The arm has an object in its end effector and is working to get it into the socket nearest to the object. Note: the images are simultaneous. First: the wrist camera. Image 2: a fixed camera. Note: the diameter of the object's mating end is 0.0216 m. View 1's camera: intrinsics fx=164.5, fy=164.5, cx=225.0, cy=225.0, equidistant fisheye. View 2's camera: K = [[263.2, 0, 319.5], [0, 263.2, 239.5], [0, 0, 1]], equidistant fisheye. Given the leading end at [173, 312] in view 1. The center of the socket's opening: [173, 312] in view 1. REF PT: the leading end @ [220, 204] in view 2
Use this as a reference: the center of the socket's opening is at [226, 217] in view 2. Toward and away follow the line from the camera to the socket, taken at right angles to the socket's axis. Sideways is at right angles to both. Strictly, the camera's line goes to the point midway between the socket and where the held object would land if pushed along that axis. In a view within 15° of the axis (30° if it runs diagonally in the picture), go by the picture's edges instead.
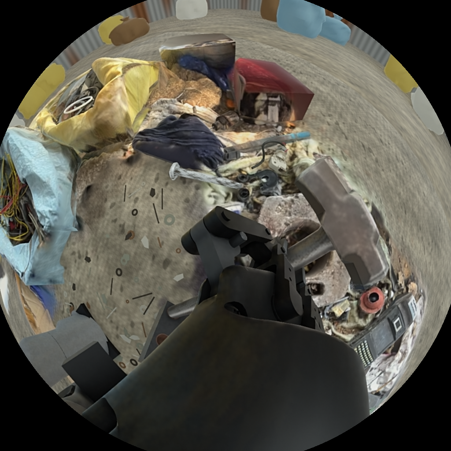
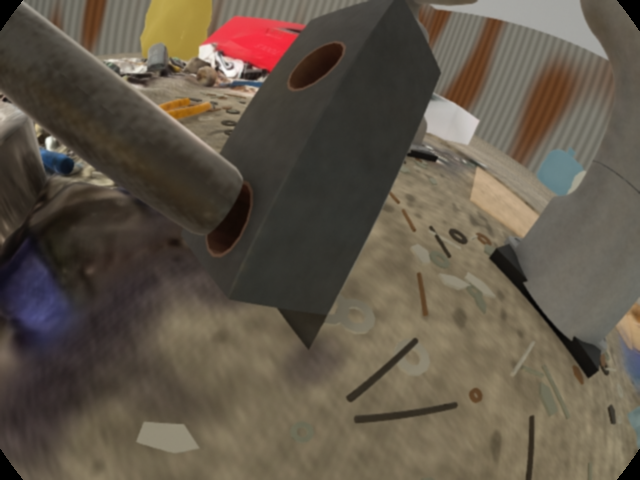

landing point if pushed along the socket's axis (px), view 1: [172, 313]
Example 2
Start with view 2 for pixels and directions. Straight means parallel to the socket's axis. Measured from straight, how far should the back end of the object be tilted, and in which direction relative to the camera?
8°, toward the camera
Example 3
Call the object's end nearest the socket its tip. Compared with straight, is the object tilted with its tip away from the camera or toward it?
It's tilted with its tip toward the camera.
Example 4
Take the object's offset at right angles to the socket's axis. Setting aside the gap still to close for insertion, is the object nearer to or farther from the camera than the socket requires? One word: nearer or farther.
nearer
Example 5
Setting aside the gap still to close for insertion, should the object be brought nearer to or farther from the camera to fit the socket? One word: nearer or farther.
farther
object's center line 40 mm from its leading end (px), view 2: [106, 122]
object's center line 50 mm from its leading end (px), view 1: [188, 306]
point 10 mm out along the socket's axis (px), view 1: [176, 310]
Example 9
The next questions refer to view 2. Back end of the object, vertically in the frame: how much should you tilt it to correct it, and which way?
10°, down
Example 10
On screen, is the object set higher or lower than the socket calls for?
higher
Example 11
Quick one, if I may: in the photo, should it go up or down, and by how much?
Down, 3 mm
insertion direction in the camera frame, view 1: [-0.60, 0.71, 0.38]
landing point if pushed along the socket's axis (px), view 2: [234, 210]
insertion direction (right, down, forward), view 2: [0.60, 0.30, 0.74]
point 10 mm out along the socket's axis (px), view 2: [198, 205]
